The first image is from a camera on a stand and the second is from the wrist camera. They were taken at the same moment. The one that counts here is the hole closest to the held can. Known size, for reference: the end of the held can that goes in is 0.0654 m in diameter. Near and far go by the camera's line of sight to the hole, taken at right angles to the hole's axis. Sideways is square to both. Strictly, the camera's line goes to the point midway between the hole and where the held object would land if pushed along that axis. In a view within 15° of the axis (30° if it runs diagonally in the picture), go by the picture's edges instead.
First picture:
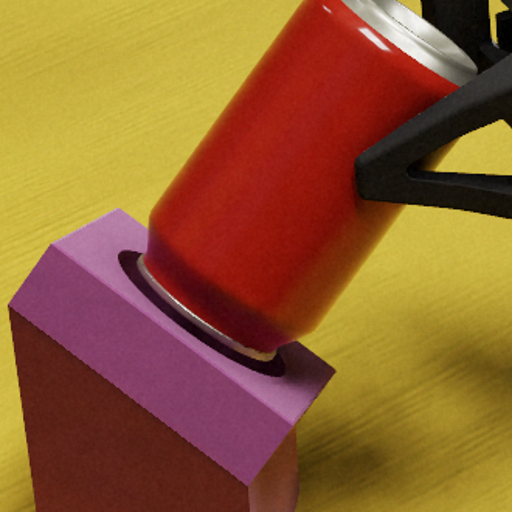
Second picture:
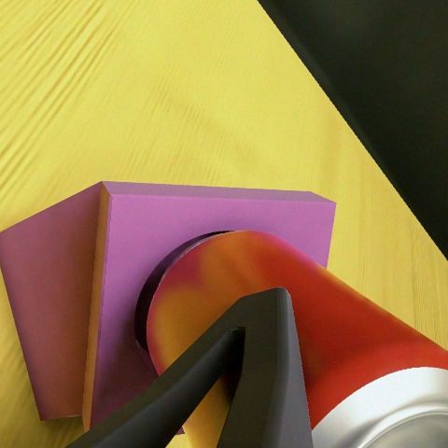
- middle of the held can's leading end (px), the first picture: (203, 310)
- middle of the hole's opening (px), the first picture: (202, 312)
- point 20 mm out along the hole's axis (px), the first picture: (237, 264)
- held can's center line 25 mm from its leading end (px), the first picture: (248, 249)
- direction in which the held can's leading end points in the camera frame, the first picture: [-0.56, 0.80, 0.22]
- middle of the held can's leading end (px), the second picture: (222, 297)
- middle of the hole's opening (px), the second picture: (219, 310)
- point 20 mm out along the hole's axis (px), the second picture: (237, 332)
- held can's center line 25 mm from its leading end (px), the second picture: (245, 325)
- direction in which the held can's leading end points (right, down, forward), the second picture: [-0.44, -0.19, 0.88]
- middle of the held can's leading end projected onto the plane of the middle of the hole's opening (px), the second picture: (220, 295)
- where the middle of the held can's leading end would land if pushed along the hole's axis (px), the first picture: (199, 316)

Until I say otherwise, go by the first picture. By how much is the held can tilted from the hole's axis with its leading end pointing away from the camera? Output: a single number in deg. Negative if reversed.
0

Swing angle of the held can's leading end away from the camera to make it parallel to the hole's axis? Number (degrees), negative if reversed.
0

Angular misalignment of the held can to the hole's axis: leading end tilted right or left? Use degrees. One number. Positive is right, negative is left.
0

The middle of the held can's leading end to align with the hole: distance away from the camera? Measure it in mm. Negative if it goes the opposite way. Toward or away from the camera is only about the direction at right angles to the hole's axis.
6.4

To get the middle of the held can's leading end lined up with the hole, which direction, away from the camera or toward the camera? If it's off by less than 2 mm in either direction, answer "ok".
away

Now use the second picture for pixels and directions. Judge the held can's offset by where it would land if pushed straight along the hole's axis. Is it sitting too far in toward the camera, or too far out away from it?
Too far in toward the camera

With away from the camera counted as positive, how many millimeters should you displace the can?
5.0 mm
